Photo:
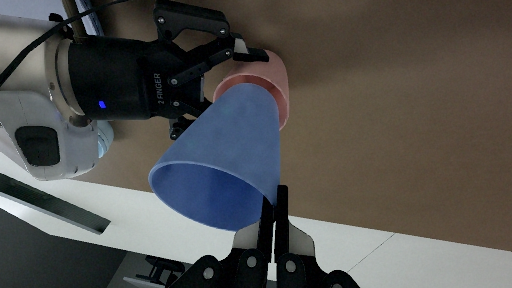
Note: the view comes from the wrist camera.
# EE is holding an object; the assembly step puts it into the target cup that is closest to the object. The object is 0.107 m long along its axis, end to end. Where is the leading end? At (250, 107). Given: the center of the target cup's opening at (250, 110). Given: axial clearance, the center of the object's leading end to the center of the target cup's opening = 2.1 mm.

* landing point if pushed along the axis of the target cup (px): (250, 106)
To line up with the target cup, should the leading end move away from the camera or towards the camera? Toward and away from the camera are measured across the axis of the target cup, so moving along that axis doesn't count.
away
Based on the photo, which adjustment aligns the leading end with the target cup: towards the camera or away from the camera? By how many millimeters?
4.6 mm away
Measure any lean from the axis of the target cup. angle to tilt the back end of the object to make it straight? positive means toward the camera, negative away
+1.9°
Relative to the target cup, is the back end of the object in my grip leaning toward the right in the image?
No
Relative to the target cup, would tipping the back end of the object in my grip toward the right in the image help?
Yes
